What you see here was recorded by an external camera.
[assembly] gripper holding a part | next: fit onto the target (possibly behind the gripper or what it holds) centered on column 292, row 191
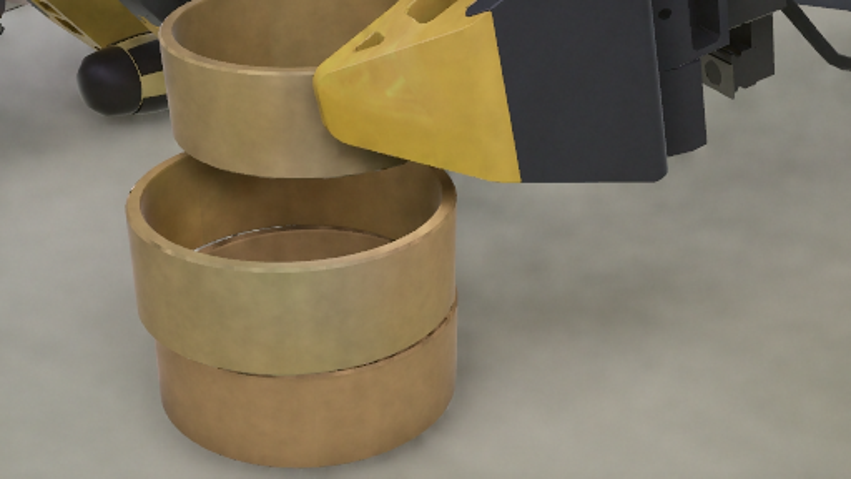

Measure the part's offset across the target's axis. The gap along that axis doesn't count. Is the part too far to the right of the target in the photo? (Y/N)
Y
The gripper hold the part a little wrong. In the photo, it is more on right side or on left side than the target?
Right side
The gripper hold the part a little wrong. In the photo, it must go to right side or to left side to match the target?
Left side
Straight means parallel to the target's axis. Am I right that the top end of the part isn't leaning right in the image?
Yes
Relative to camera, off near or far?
Far
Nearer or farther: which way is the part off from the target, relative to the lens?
Farther
